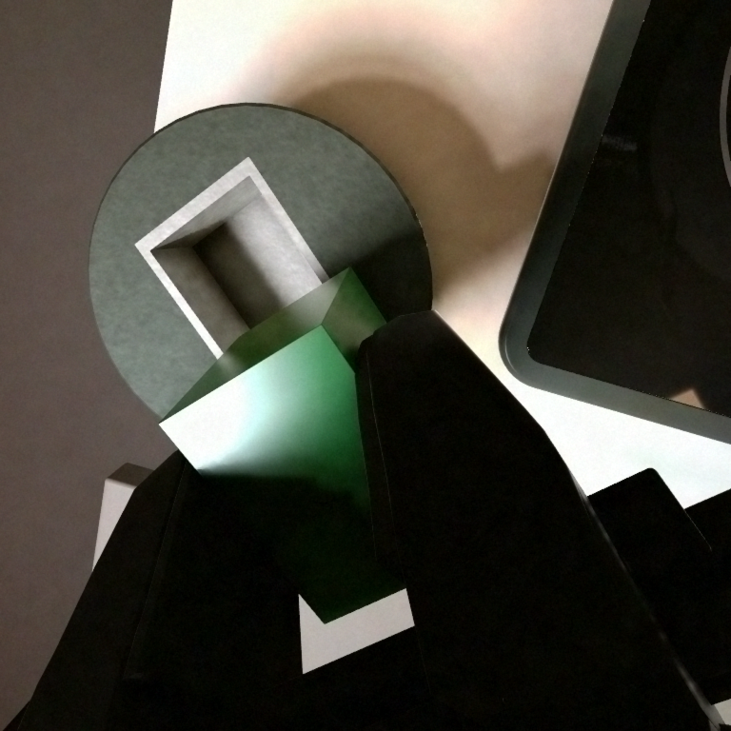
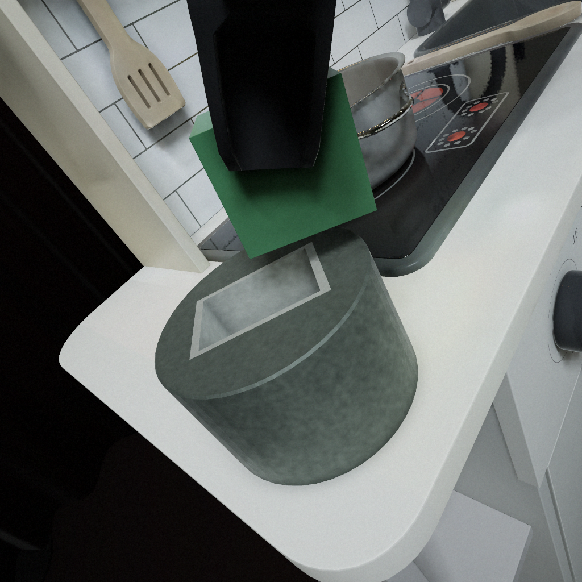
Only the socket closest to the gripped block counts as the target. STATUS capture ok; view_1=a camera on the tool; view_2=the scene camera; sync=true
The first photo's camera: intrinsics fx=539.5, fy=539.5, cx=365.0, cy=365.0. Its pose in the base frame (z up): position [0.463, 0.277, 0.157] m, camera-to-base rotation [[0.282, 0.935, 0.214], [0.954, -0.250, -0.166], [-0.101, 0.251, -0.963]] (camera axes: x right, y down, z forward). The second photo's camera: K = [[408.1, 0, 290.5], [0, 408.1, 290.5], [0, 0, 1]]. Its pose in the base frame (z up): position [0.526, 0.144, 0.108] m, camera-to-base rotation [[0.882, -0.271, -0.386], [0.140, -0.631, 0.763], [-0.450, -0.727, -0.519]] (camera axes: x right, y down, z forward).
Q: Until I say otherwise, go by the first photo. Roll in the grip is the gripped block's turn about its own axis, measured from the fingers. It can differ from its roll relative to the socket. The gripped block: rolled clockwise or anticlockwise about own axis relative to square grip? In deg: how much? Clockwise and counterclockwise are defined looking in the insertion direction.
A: clockwise, 1.1°

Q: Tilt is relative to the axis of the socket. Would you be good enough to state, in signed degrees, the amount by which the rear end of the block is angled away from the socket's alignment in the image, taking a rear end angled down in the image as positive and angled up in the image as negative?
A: +6.4°

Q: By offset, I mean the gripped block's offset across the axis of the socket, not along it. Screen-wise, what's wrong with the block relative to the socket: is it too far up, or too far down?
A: It's too far down on the screen.

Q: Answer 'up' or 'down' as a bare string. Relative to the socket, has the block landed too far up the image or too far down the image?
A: down

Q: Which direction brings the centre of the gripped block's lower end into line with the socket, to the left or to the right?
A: left

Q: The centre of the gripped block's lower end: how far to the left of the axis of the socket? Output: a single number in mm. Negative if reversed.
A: -22

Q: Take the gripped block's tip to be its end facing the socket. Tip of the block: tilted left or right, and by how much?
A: Left by 1.9°

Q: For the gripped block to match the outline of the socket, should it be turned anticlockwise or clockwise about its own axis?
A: anticlockwise

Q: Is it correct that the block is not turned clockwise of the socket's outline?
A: No
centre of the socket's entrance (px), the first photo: [254, 295]
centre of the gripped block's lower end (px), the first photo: [349, 384]
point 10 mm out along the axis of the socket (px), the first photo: [239, 301]
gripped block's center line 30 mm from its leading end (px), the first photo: [329, 466]
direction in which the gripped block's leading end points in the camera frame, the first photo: [0.07, -0.36, 0.93]
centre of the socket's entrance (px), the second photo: [255, 296]
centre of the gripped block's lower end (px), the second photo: [305, 216]
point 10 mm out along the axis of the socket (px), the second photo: [238, 272]
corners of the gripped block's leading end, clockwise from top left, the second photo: [247, 222], [354, 179], [377, 210], [249, 259]
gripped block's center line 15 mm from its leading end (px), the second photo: [289, 172]
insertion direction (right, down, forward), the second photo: [0.45, 0.73, 0.52]
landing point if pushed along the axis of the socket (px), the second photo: [321, 246]
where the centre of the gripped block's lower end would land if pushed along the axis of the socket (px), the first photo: [356, 369]
